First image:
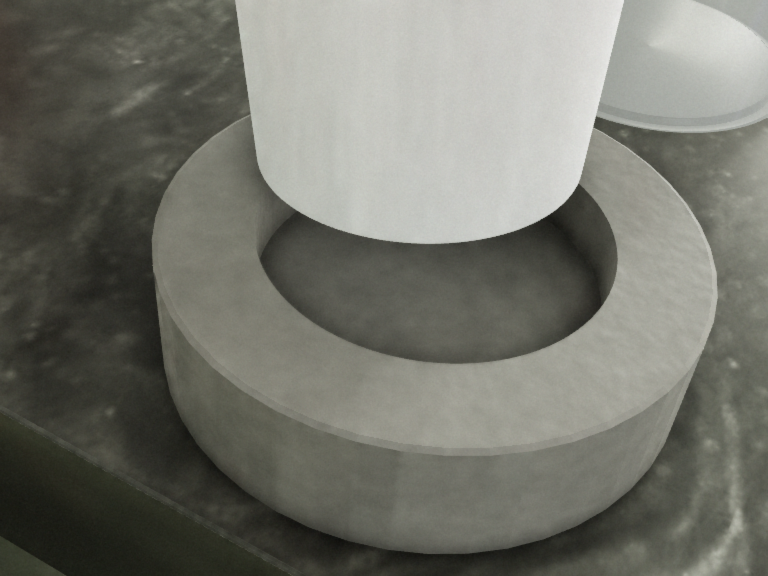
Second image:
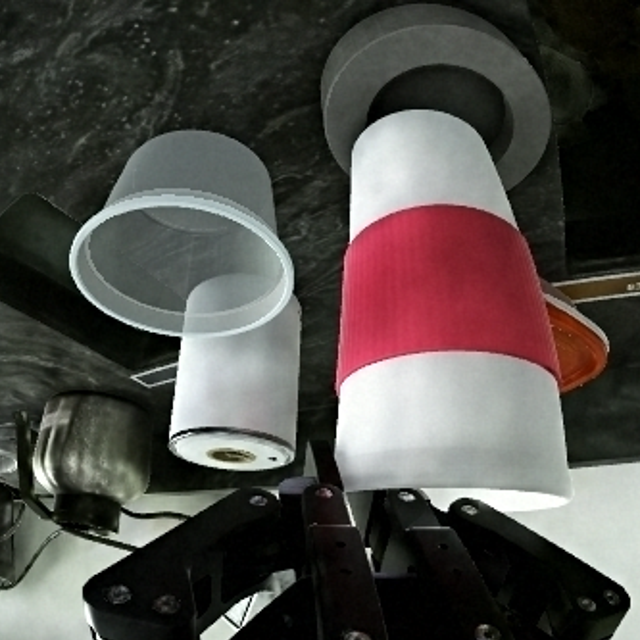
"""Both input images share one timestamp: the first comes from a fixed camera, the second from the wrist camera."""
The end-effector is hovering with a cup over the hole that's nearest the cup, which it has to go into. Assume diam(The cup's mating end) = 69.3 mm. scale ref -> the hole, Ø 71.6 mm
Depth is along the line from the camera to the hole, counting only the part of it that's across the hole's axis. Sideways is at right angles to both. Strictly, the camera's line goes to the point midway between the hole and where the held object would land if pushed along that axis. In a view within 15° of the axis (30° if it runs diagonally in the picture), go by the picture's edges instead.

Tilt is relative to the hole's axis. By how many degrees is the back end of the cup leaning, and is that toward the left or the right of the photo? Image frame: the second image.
3°, toward the left.
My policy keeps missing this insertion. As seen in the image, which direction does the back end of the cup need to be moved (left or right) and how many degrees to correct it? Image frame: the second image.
Right, 3 degrees
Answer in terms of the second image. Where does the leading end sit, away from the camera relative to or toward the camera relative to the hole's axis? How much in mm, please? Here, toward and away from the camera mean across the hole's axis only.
away, 13 mm
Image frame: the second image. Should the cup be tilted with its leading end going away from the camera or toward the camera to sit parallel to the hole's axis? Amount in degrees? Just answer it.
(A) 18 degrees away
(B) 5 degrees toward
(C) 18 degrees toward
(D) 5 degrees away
D
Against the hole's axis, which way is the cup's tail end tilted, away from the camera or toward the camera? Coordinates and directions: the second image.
away
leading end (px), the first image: [419, 153]
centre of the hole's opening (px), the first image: [436, 230]
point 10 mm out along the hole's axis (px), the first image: [442, 190]
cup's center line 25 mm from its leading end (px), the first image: [424, 41]
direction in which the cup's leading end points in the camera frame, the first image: [-0.02, 0.79, 0.61]
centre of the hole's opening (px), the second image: [441, 128]
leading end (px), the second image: [420, 161]
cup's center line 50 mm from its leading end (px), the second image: [434, 239]
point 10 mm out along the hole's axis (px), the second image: [446, 140]
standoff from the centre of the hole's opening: 4 mm
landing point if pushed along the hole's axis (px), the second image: [419, 156]
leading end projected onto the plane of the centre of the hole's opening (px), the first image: [417, 168]
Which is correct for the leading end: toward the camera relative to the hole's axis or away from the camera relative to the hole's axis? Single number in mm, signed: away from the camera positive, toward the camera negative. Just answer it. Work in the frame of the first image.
20
